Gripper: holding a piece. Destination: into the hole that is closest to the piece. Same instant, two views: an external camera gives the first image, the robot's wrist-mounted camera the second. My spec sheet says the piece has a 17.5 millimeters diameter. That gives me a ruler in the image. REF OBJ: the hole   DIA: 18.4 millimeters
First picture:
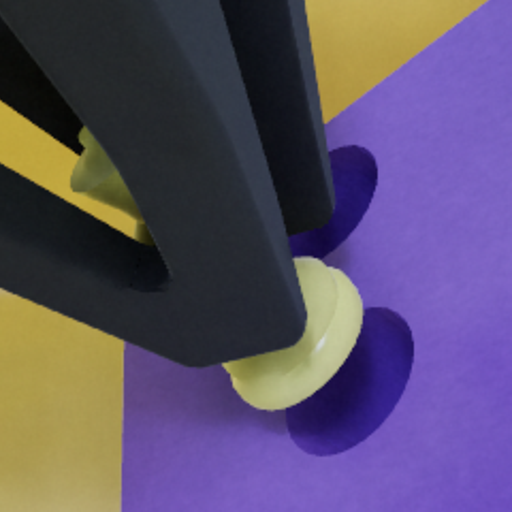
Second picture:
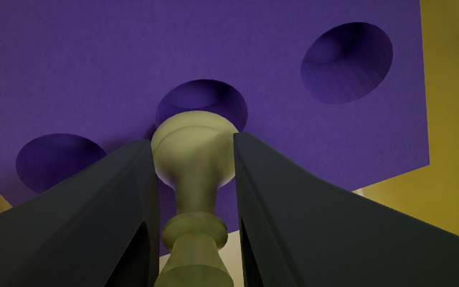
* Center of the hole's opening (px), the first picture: (347, 379)
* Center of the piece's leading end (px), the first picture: (302, 345)
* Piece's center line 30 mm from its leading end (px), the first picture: (114, 173)
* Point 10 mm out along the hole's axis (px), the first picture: (287, 336)
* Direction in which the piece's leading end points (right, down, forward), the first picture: [0.65, 0.61, 0.45]
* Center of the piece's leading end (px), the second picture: (197, 145)
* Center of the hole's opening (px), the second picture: (202, 118)
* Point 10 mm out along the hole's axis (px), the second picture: (209, 151)
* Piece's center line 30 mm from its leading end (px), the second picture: (198, 279)
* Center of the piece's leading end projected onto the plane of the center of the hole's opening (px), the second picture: (193, 126)
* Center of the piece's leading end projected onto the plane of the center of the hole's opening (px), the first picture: (337, 370)

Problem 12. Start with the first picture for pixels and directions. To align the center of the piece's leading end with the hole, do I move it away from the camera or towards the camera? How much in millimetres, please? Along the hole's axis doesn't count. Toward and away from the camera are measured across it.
Towards, 2.5 mm

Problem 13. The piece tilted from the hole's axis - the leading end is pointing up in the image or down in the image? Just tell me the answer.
Down

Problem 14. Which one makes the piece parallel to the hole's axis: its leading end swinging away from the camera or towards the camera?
Away

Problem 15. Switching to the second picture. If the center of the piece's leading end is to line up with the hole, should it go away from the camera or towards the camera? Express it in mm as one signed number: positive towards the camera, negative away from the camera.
1.6

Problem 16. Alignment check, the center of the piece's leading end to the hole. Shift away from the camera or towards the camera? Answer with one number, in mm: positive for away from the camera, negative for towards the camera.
-1.6

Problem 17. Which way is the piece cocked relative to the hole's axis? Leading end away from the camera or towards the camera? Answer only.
Away

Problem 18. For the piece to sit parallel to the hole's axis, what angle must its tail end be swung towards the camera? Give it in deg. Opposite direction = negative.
-2
